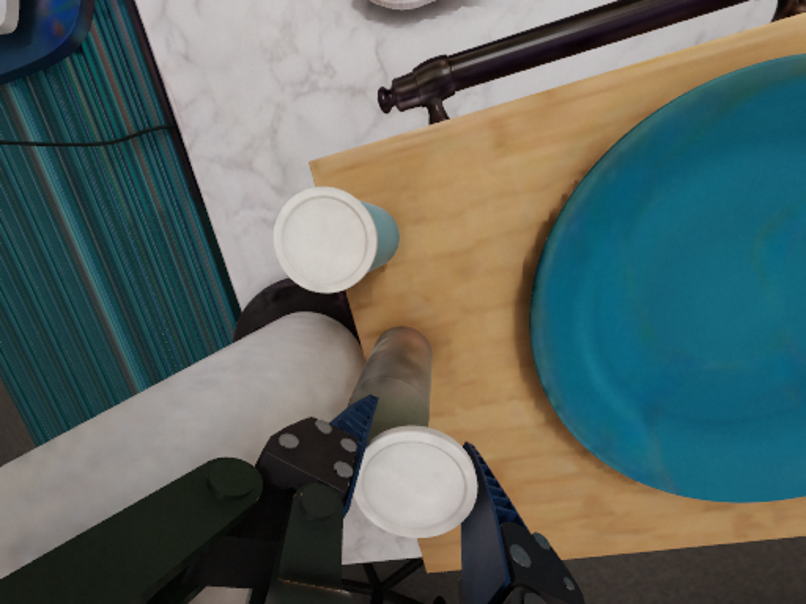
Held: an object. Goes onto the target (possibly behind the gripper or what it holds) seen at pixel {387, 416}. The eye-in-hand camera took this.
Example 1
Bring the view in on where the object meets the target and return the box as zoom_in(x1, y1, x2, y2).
zoom_in(300, 330, 520, 550)
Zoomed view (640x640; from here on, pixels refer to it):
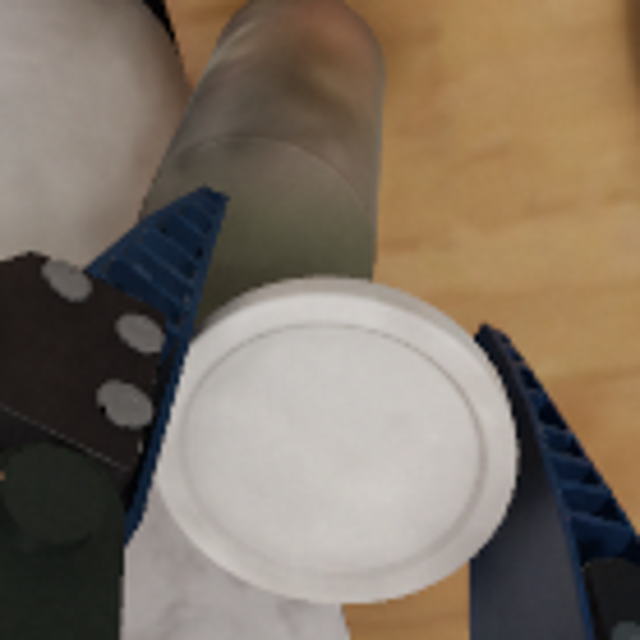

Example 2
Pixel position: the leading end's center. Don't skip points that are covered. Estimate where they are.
(332, 427)

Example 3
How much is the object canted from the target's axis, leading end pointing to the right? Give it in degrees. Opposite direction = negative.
-0.7

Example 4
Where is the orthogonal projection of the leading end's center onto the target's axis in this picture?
(210, 420)

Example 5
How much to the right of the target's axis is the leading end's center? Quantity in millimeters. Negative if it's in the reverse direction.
14.7

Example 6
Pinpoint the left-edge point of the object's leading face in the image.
(159, 394)

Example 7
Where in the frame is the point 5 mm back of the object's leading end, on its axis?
(330, 459)

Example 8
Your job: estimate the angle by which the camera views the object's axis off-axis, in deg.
40.7

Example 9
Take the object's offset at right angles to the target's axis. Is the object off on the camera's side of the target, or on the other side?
the camera's side

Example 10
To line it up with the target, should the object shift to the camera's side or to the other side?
the other side

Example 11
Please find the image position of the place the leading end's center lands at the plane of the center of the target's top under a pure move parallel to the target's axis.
(348, 253)

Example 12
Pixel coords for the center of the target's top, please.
(254, 249)

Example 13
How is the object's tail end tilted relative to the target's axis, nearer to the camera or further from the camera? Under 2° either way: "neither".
neither

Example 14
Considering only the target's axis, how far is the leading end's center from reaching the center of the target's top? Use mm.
37.5 mm

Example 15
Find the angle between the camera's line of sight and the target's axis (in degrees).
32.9
